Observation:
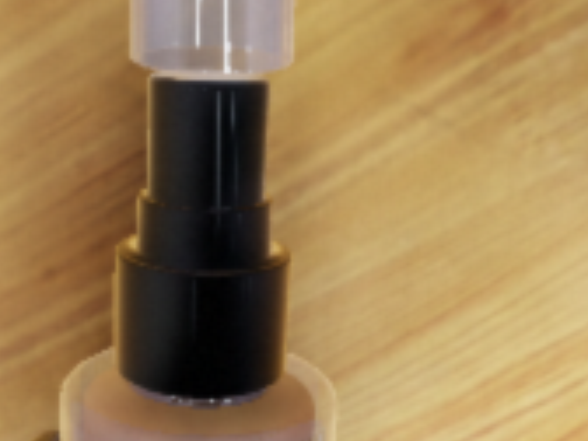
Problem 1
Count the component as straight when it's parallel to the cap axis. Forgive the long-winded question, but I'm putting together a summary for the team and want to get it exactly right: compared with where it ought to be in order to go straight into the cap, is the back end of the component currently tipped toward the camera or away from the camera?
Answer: Toward
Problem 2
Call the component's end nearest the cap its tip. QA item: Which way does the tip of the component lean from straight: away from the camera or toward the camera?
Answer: The tip leans 5° away from the camera.
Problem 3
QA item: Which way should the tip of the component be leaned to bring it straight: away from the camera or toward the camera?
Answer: The tip should be leaned 5° toward the camera.
